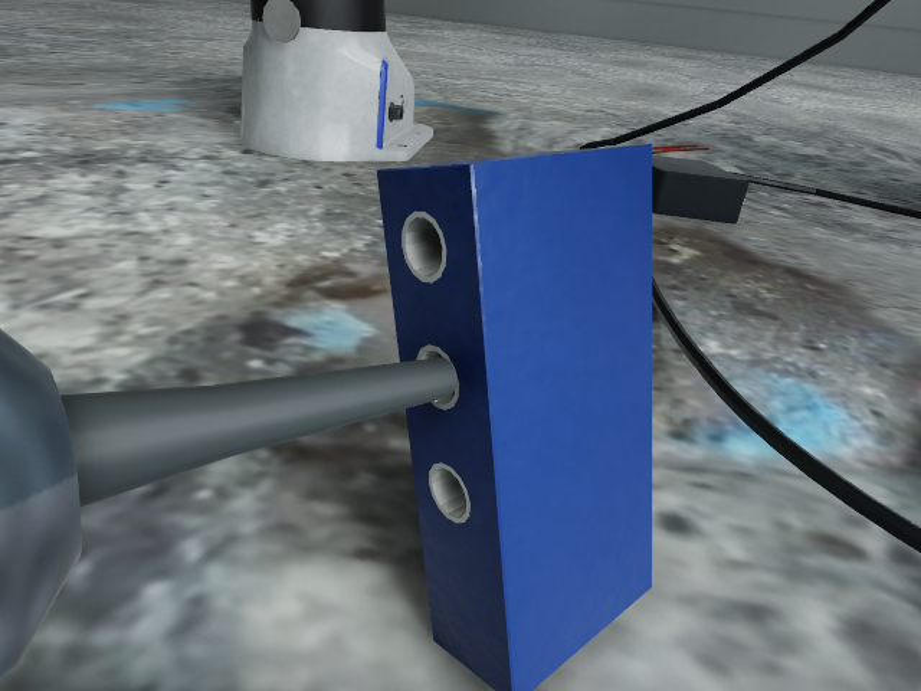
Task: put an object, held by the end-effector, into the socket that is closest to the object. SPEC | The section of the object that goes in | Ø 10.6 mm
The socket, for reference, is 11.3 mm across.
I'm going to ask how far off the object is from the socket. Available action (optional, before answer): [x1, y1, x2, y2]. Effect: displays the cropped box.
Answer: [290, 180, 590, 480]
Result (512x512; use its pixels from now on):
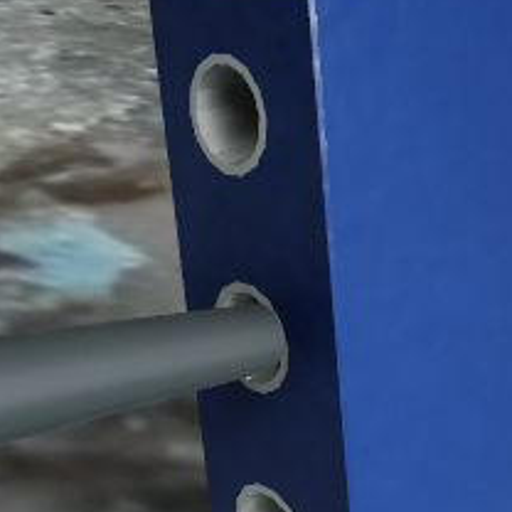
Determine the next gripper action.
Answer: Tilt the object's tail end 7° toward the bottom of the picture, pivoting on its leading end. Shift the object 6.7 mm further from the camera. Then guide it straight in.
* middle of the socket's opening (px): [249, 337]
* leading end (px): [261, 337]
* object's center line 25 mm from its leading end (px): [56, 378]
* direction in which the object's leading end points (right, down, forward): [0.77, -0.13, 0.62]
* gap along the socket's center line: 3.2 mm
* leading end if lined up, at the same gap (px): [228, 345]
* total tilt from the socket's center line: 8°
